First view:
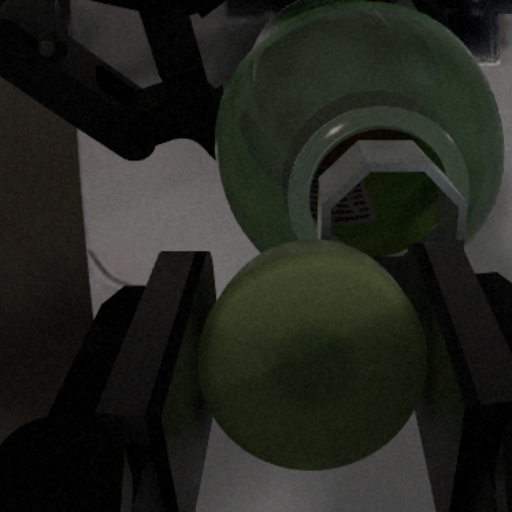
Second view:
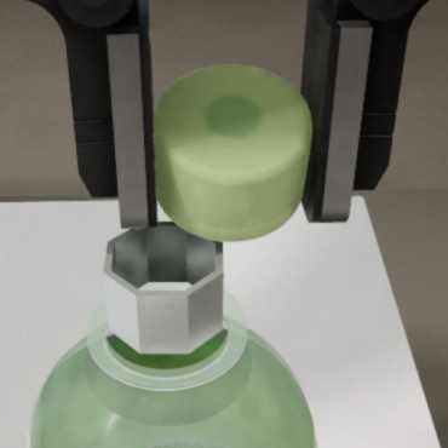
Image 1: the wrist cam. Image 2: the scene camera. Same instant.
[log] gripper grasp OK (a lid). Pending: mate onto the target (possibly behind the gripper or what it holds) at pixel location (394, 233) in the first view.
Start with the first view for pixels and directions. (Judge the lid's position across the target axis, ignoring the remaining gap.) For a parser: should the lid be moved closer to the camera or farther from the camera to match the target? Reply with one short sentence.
It should be moved closer to the camera.

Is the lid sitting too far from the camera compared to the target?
Yes

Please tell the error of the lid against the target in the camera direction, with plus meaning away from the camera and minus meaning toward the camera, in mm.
+10.5 mm

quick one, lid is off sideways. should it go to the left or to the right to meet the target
to the right

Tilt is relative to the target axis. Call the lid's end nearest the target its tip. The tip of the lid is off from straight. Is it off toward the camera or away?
away

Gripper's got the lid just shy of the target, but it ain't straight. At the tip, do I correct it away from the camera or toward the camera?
Toward
